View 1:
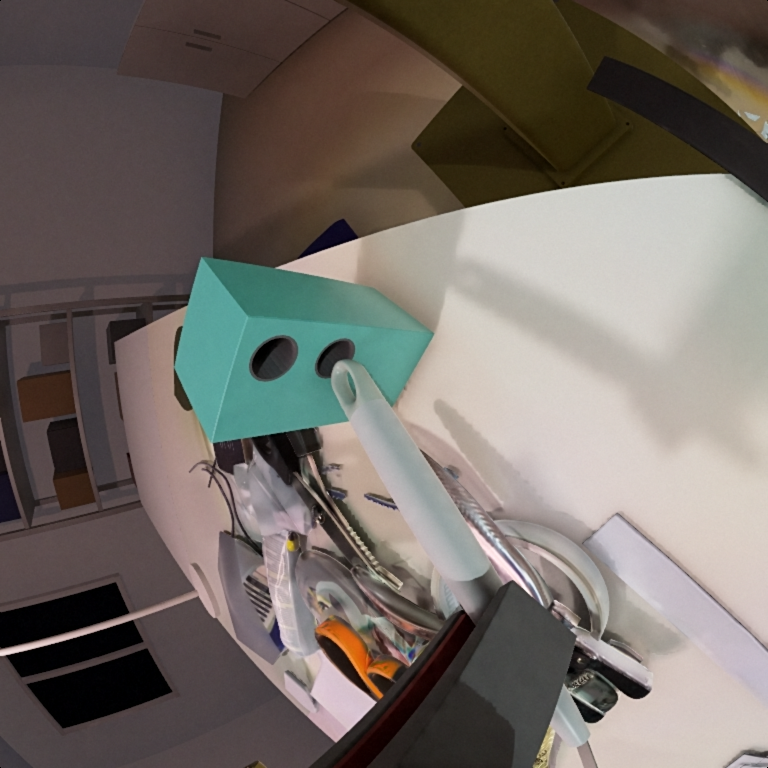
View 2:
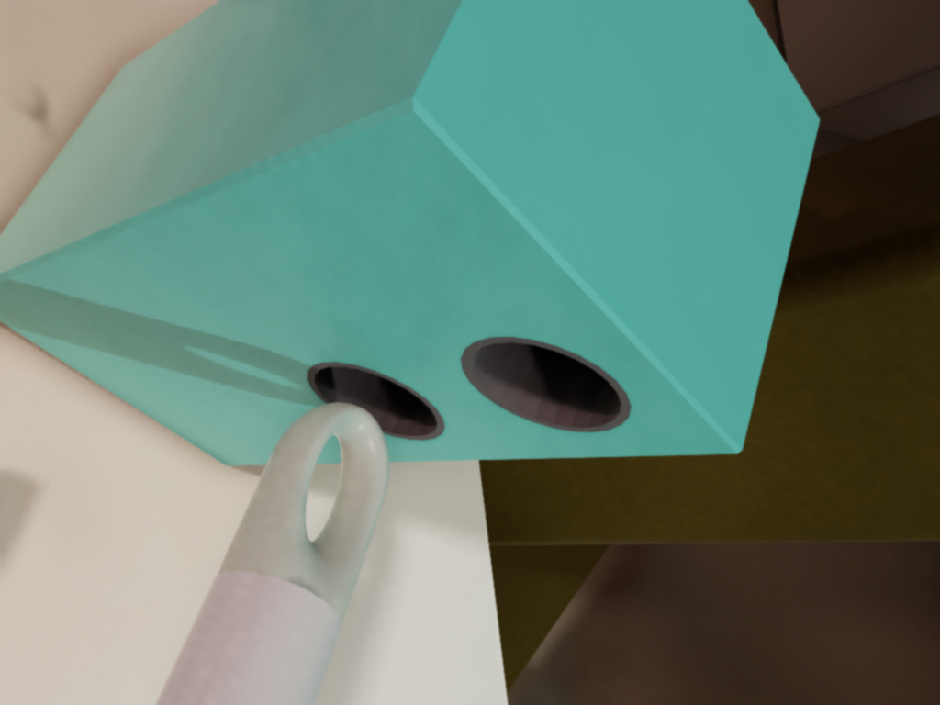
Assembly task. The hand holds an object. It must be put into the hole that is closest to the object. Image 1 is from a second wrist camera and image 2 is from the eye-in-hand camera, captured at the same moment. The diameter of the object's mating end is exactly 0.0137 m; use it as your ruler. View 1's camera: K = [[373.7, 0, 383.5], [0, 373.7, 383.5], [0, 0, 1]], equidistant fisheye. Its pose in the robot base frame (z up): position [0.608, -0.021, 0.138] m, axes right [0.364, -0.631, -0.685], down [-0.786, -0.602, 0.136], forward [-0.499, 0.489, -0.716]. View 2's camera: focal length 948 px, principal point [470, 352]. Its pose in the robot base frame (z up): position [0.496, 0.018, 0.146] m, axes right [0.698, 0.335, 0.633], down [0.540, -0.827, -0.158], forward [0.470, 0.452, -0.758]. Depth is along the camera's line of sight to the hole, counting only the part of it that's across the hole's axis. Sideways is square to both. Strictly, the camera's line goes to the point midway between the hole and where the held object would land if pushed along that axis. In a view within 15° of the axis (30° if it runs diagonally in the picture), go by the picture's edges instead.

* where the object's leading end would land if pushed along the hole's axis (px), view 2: [360, 398]
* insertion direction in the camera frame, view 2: [0.34, -0.83, 0.45]
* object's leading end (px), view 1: [340, 364]
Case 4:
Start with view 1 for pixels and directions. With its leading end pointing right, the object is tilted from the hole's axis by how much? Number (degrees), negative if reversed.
+10
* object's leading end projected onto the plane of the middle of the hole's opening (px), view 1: [337, 361]
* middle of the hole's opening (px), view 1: [335, 358]
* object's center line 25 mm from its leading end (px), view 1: [370, 415]
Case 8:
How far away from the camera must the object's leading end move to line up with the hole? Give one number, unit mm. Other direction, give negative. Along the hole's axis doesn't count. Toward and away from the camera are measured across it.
-2
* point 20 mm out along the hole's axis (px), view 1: [370, 393]
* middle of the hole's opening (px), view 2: [375, 402]
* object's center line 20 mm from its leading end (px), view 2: [293, 564]
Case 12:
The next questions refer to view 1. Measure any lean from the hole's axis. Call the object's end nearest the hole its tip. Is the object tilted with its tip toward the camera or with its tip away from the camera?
It's tilted 8° with its tip away from the camera.
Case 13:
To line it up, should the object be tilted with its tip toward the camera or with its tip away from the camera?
Tilt it 8° with its tip toward the camera.
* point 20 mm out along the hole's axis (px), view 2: [304, 561]
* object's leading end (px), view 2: [354, 412]
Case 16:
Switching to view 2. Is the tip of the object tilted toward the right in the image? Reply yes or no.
no
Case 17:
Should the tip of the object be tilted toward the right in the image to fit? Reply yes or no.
yes
